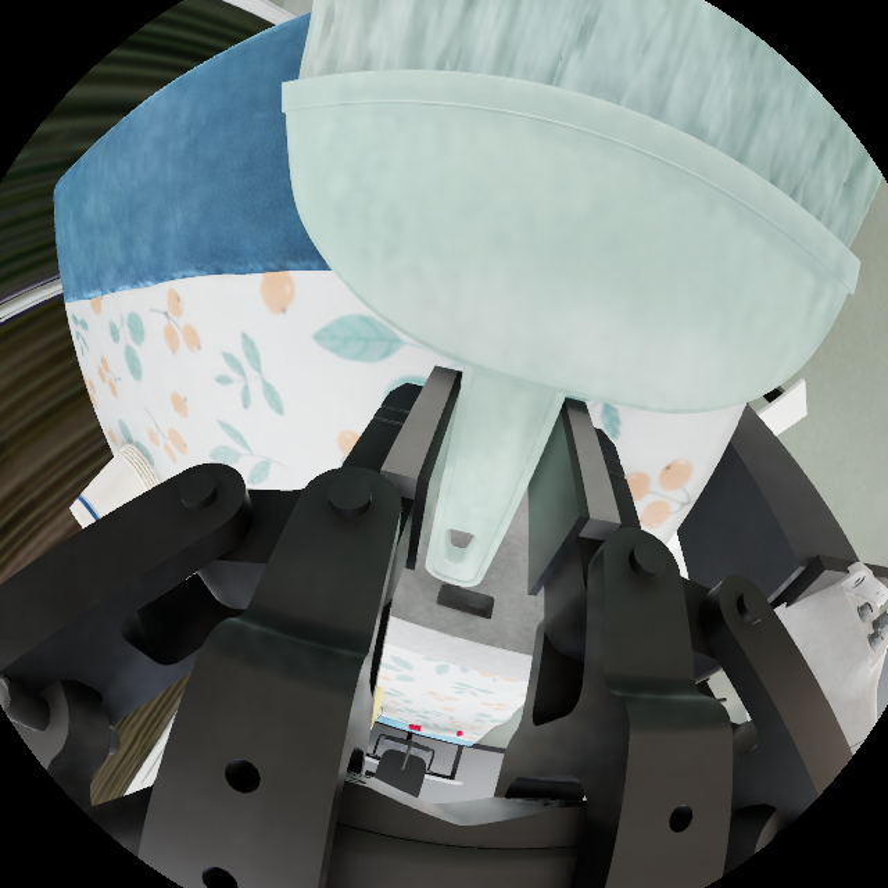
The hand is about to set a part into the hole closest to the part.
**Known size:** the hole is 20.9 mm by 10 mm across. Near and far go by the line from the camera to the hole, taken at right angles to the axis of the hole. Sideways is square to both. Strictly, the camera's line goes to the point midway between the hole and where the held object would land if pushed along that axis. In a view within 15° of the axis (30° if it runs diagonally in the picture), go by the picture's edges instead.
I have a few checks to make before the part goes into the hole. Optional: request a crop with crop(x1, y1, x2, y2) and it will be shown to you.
crop(310, 400, 590, 680)
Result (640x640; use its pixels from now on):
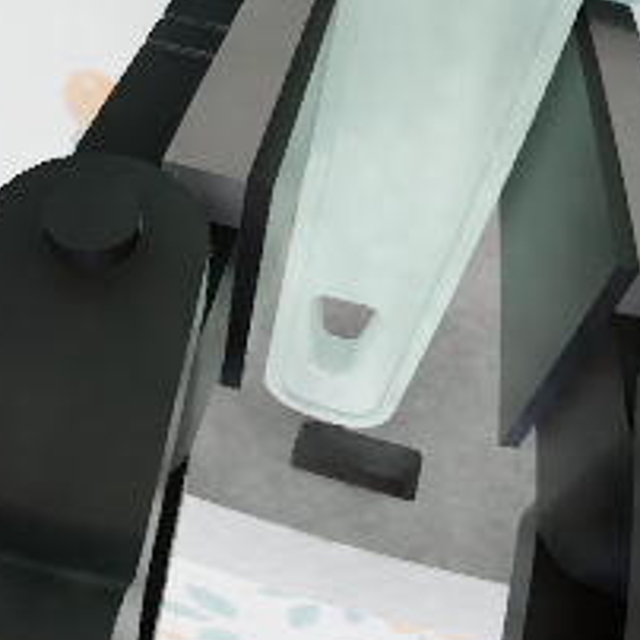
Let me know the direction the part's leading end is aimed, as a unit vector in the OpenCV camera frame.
[-0.17, 0.76, 0.63]
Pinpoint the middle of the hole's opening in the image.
[358, 459]
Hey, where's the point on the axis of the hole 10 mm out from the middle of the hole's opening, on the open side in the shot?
[372, 429]
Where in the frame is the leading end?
[325, 398]
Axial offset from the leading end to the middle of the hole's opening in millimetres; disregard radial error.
15.1 mm
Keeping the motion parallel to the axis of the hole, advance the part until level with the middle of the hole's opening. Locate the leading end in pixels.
[308, 446]
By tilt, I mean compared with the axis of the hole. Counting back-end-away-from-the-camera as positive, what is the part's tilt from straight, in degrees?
-3 degrees
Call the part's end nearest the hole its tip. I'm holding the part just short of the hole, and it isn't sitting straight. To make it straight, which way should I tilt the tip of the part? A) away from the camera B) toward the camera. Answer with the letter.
B
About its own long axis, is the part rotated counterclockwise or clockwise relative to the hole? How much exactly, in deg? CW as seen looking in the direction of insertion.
0 deg
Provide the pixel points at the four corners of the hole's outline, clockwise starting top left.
[304, 416], [424, 451], [414, 502], [288, 465]
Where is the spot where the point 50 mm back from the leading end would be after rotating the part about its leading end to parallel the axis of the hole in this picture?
[413, 138]
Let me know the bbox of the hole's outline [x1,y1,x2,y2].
[288, 416, 424, 502]
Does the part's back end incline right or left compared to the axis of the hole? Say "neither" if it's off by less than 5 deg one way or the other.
neither
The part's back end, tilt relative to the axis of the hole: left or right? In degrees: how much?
Right, 1 deg
